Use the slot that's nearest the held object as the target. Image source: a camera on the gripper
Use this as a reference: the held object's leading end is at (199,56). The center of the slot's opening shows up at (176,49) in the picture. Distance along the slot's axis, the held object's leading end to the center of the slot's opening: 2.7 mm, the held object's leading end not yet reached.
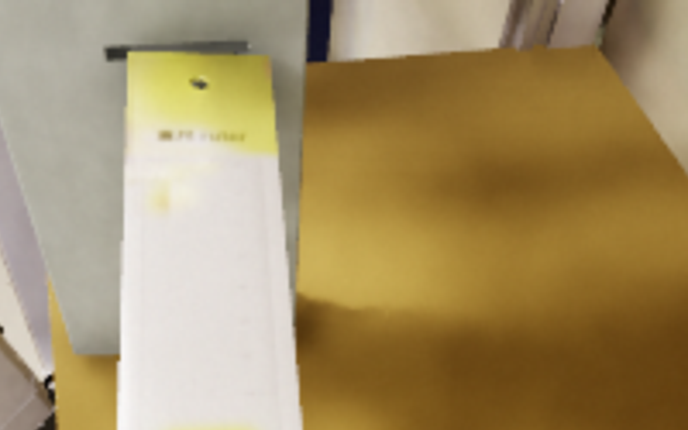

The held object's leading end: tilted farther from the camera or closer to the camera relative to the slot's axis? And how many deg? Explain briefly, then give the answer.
Leading end at (199,56)
50 mm back along its center line: (202,184)
If it were straight, that would be at (202,168)
The difference has a component of 16.2 px farther from the camera
At about 4.77 px/mm, that's 16.2 / 4.77 = 3.4 mm
Its back end leans asin(3.4 / 50) = 4° that way, so its leading end points closer to the camera
Answer: 4 deg closer

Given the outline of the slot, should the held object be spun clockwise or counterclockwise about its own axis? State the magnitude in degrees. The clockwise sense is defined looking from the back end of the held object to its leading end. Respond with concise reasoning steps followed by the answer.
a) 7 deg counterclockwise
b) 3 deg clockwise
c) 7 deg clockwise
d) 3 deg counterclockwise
Across its leading end, its midline runs from (127,54) to (269,57)
Matched to the slot, that would run from (128,59) to (269,52)
So it's rolled about 3° clockwise
Answer: d

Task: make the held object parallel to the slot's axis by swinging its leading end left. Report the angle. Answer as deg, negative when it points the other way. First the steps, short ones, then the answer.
Leading end at (199,56)
50 mm back along its center line: (202,184)
If it were straight, that would be at (202,168)
The difference has a component of 0.4 px right
At about 4.24 px/mm, that's 0.4 / 4.24 = 0.1 mm
Its back end leans asin(0.1 / 50) = 0° that way
Answer: 0

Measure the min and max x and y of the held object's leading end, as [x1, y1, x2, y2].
[128, 51, 269, 60]

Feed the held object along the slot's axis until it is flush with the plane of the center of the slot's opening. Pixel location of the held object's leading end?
(199,50)

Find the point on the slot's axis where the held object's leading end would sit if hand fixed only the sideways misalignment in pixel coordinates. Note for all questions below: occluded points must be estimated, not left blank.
(176,55)
